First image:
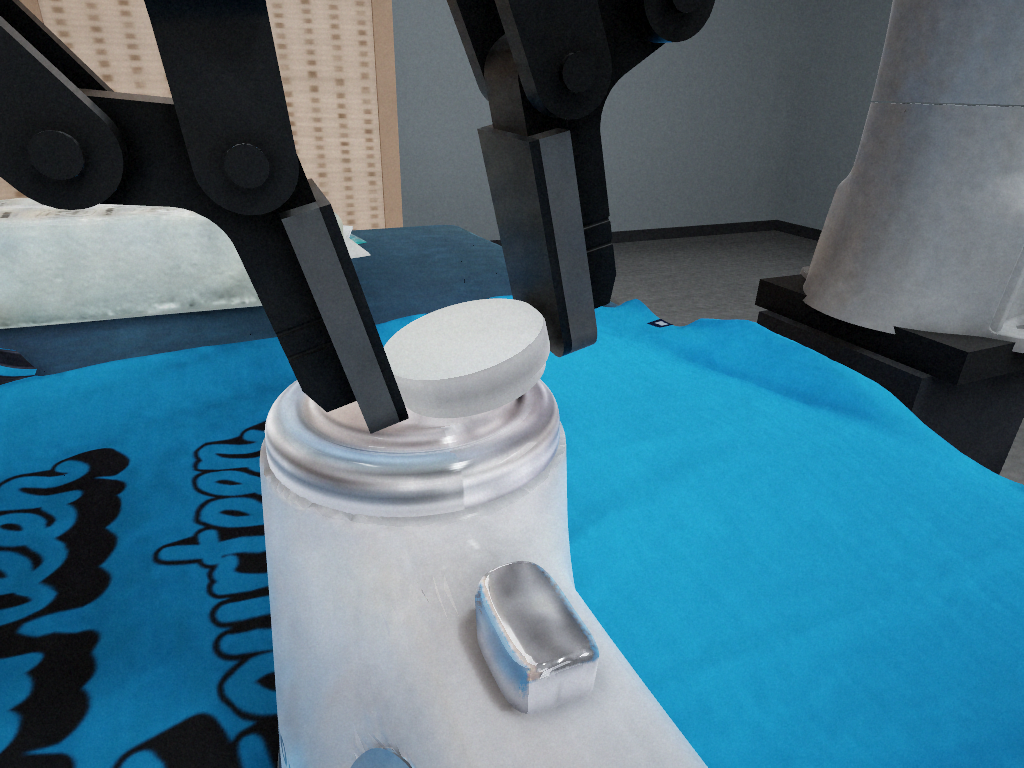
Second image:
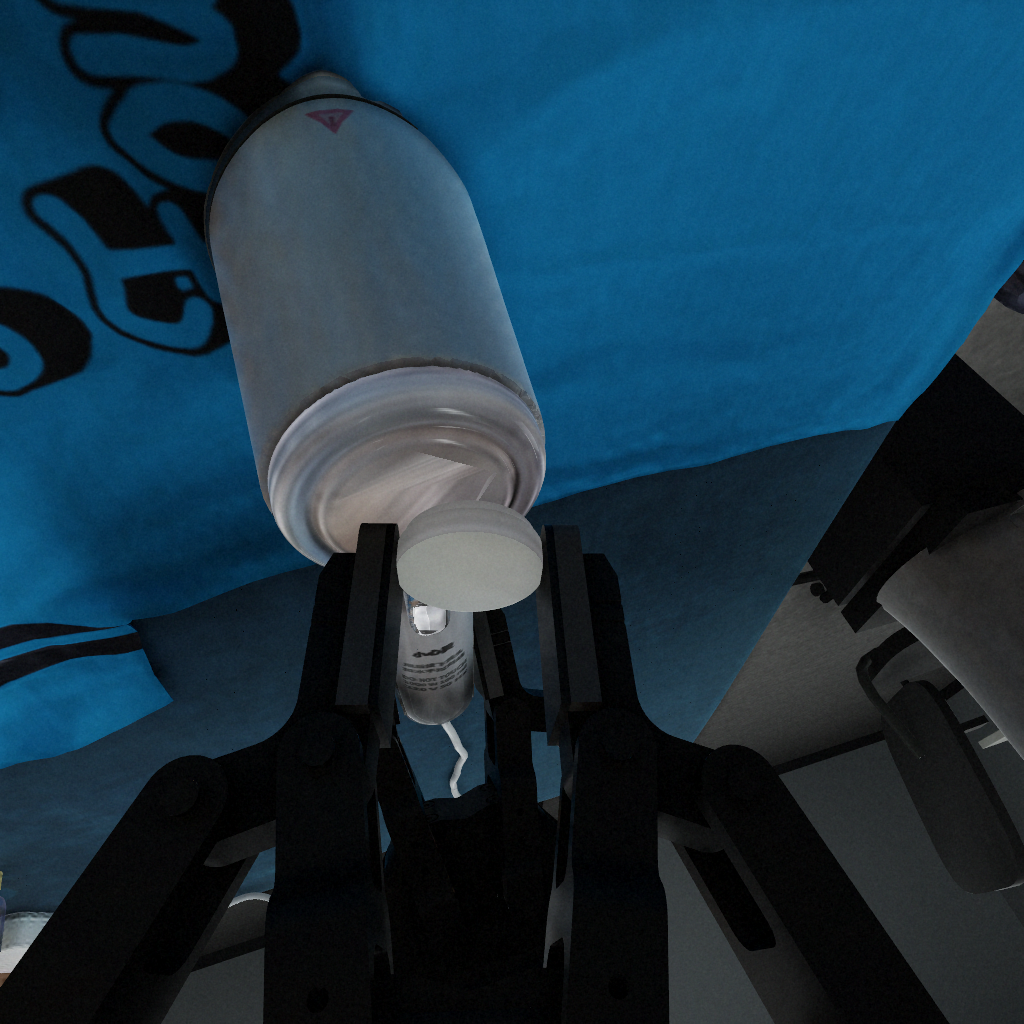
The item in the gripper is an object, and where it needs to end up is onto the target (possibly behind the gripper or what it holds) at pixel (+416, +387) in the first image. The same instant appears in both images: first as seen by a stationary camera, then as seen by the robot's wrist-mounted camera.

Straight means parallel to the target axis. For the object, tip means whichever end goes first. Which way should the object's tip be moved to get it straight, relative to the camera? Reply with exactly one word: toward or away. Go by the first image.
toward
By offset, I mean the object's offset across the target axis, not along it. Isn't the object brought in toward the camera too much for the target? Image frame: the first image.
Yes
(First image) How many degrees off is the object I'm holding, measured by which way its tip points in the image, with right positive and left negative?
14°
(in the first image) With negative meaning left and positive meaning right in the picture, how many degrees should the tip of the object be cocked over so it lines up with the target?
-14°
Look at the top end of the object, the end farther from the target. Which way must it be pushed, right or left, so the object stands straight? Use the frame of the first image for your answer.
Right
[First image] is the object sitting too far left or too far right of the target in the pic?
too far right
